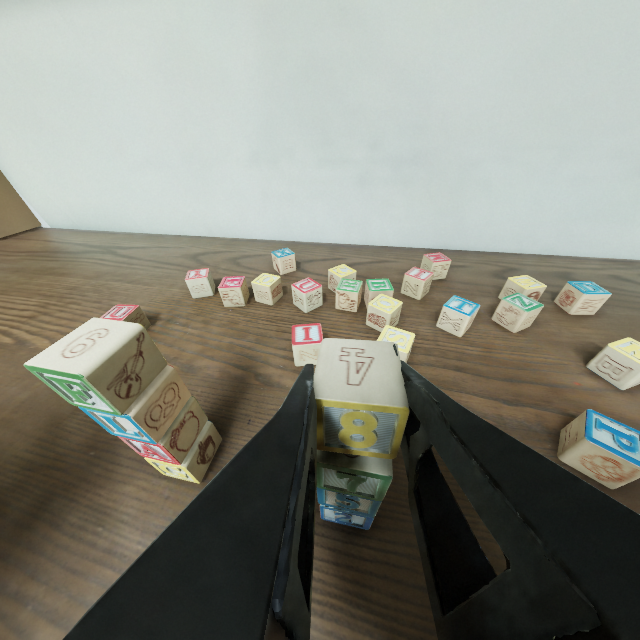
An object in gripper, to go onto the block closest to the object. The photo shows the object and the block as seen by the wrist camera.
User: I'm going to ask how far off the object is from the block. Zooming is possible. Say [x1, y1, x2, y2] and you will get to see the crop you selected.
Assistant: [240, 350, 440, 550]
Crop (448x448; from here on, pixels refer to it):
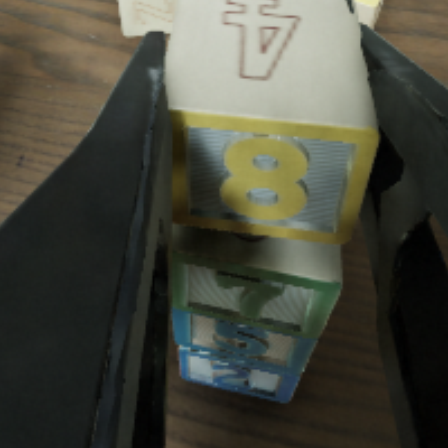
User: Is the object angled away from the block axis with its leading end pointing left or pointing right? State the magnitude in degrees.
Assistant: right, 2 deg
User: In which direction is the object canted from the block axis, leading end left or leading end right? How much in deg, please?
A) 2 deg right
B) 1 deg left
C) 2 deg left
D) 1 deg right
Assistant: A
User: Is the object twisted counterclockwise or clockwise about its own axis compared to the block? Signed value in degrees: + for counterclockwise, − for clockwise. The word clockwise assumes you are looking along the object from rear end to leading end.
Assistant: +3
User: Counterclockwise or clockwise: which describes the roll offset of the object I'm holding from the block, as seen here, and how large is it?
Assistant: Counterclockwise, 3°.
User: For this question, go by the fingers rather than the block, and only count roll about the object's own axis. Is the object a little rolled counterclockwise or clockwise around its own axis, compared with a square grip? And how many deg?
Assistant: clockwise, 8 deg
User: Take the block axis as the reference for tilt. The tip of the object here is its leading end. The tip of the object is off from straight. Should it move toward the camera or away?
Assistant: away
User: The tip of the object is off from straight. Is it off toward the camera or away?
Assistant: toward
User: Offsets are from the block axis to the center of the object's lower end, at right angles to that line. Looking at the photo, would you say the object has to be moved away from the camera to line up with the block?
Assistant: No
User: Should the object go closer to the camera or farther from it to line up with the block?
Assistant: Closer
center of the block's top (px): [258, 177]
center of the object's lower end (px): [257, 153]
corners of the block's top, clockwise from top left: [195, 95], [336, 117], [341, 286], [164, 249]
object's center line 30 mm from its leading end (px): [265, 37]
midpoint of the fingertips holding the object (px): [252, 54]
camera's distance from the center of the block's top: 11.1 cm
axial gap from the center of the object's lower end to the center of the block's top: 4 mm
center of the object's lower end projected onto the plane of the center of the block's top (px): [255, 165]
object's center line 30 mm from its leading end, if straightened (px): [270, 50]
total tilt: 5 deg
